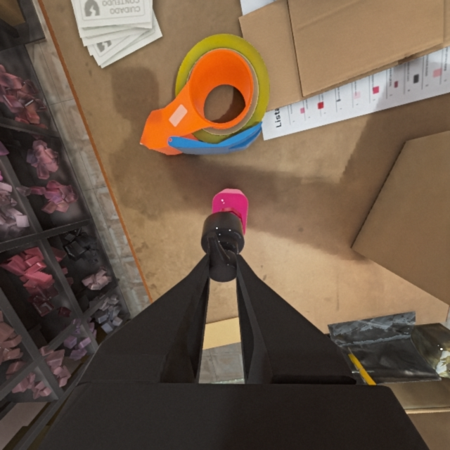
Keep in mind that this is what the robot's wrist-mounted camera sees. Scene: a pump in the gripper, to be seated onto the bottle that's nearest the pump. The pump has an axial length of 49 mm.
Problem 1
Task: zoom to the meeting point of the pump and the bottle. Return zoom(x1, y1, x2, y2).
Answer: zoom(160, 180, 260, 280)
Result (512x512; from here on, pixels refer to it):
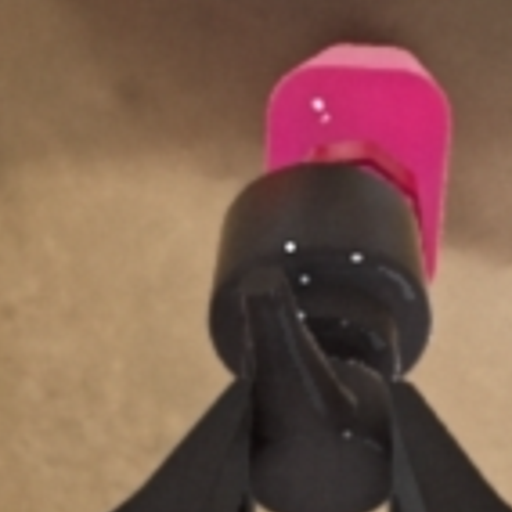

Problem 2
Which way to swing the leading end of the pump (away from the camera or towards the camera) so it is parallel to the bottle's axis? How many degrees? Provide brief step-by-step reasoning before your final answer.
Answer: Leading end at (319, 246)
30 mm back along its center line: (321, 372)
If it were straight, that would be at (303, 307)
The difference has a component of 65.8 px away from the camera
At about 6.43 px/mm, that's 65.8 / 6.43 = 10.2 mm
Its back end leans asin(10.2 / 30) = 20° that way, so its leading end points towards the camera
Answer: 20° away

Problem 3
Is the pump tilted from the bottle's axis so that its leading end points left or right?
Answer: Left

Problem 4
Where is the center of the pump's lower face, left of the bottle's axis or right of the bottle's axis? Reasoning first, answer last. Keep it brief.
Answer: Leading end at (319, 246), bottle at (348, 233)
Gap along the axis ≈ 9.1 mm
Pushed straight on, it lands at (323, 231)
Its miss has a component of 24.4 px left
Scale that way ≈ 5.38 px/mm
Offset = 24.4 / 5.38 = 4.5 mm
Answer: Left
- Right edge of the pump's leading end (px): (417, 257)
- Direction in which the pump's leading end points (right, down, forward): [-0.02, -0.60, 0.80]
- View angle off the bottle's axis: 16°
